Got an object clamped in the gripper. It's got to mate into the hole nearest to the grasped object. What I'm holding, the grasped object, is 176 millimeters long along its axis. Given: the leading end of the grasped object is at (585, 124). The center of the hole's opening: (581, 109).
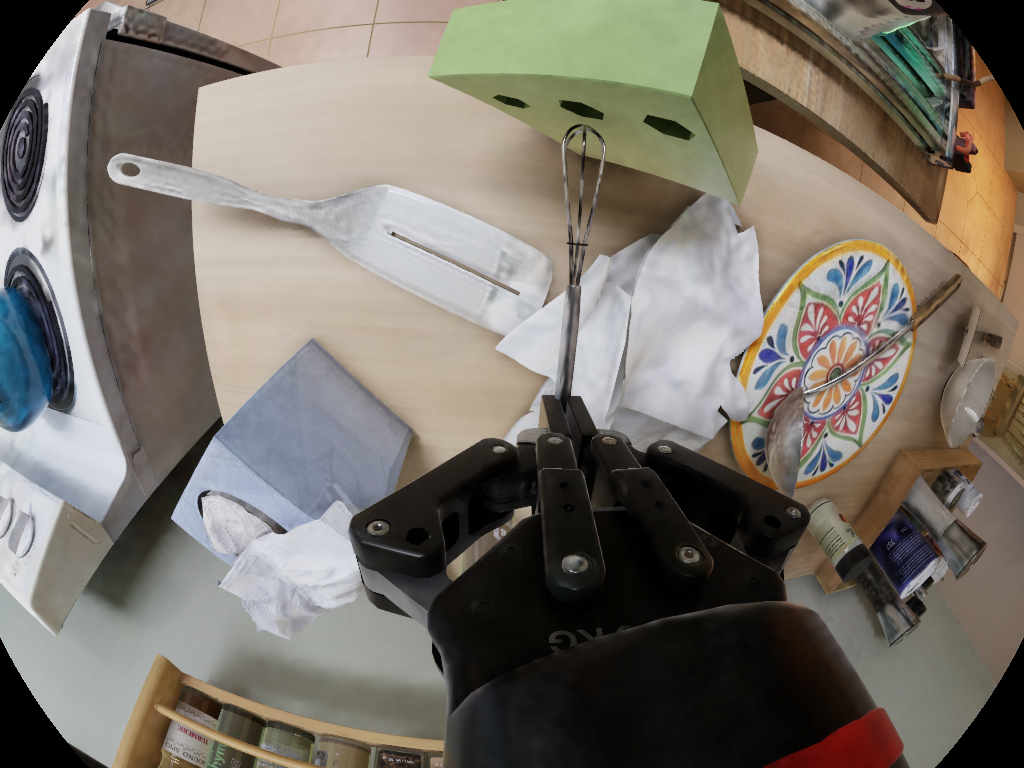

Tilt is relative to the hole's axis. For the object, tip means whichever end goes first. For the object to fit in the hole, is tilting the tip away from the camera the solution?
No

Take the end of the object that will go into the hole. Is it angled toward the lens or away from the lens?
Away from the lens

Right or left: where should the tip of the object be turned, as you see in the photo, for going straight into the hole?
right

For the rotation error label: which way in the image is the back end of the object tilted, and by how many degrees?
Right, 14°

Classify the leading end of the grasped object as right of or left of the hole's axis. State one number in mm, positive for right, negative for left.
3.1

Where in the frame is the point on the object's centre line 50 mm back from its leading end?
(576, 249)

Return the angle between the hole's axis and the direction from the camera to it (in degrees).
75°

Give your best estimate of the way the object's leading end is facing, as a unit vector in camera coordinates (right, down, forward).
[0.06, -0.93, -0.36]

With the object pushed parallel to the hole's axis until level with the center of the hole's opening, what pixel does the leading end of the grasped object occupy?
(589, 113)

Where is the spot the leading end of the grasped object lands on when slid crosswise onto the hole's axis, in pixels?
(577, 121)

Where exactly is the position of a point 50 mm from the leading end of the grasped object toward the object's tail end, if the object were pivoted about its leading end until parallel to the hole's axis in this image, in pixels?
(545, 242)

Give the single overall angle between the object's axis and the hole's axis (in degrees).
15°
